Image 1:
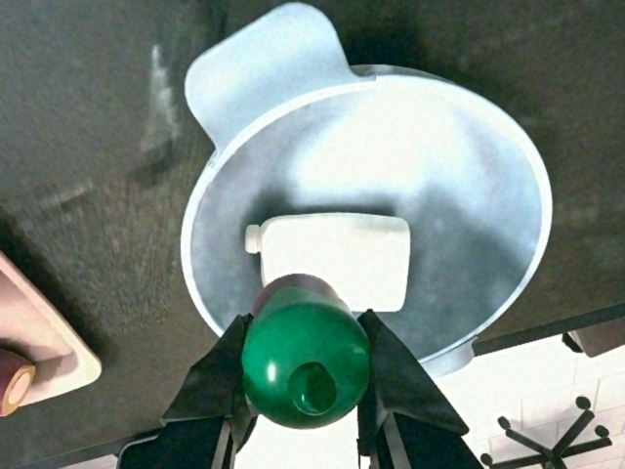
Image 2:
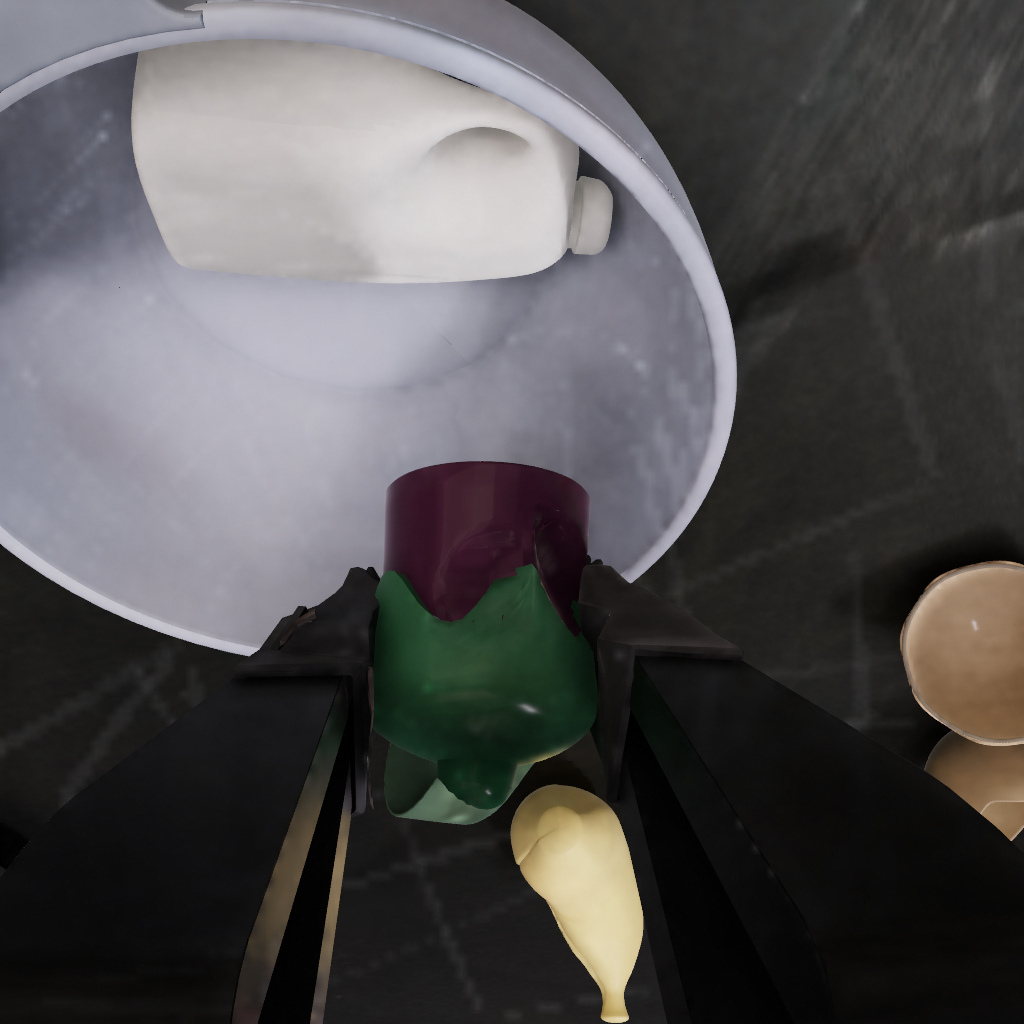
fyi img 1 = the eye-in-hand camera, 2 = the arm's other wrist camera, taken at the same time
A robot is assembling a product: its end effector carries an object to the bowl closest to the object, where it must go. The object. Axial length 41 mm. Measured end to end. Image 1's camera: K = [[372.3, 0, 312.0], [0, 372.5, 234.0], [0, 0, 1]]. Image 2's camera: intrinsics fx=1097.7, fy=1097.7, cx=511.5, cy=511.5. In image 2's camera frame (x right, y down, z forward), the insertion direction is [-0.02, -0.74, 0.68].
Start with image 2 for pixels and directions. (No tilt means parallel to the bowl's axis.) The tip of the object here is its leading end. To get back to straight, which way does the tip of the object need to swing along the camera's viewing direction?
Away from the camera
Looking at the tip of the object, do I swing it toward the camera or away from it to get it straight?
Away
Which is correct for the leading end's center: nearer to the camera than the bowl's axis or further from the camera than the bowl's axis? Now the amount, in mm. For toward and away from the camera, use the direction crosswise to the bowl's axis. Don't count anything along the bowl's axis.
6 mm nearer
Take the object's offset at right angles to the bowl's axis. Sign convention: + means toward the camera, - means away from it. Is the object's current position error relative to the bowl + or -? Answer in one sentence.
The error is +.
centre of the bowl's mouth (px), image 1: (369, 267)
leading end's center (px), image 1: (297, 316)
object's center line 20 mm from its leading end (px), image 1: (303, 349)
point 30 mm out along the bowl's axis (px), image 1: (391, 339)
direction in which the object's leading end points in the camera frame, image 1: [-0.11, -0.19, 0.97]
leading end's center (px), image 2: (488, 494)
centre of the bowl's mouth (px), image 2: (319, 430)
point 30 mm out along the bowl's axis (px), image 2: (296, 591)
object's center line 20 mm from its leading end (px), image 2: (483, 641)
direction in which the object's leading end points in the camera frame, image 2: [0.02, -0.94, 0.33]
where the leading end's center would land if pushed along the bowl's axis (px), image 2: (487, 409)
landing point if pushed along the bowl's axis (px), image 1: (295, 278)
